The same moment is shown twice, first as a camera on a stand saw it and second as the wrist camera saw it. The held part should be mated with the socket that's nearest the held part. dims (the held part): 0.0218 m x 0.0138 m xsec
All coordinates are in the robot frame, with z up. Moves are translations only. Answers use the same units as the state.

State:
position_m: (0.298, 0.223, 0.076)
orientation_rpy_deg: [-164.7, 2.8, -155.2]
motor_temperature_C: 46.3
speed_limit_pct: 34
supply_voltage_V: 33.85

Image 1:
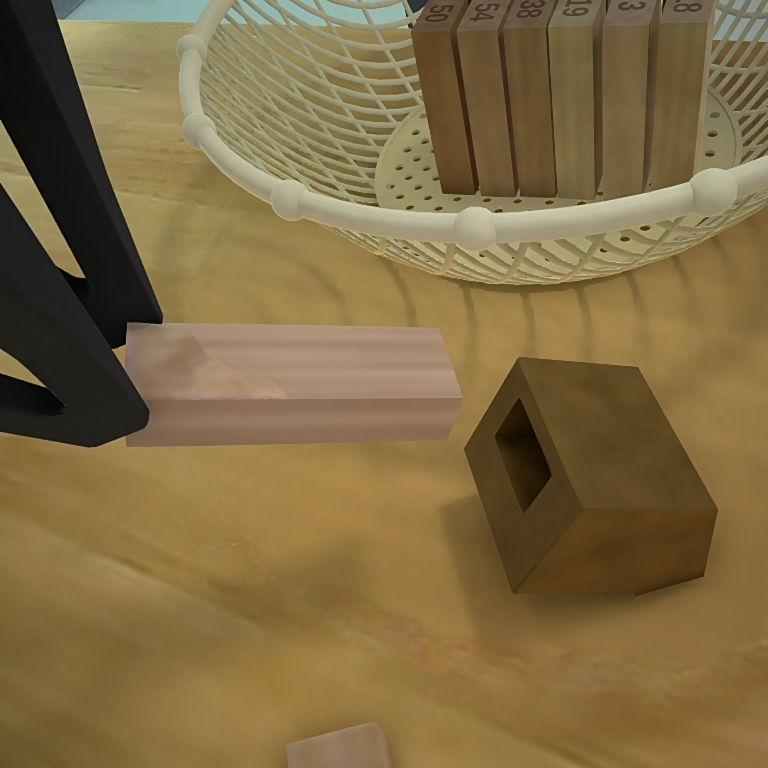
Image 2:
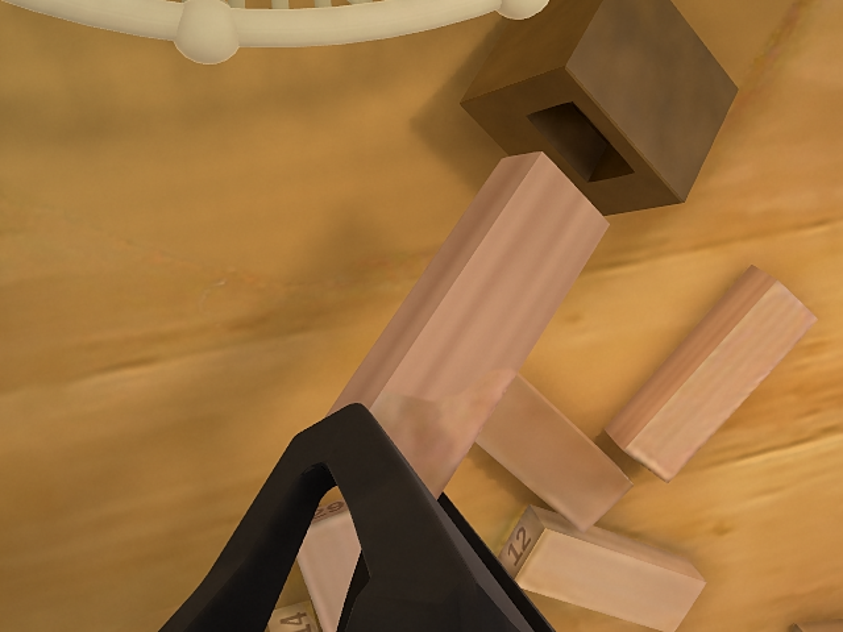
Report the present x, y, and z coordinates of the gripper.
(0.298, 0.223, 0.076)
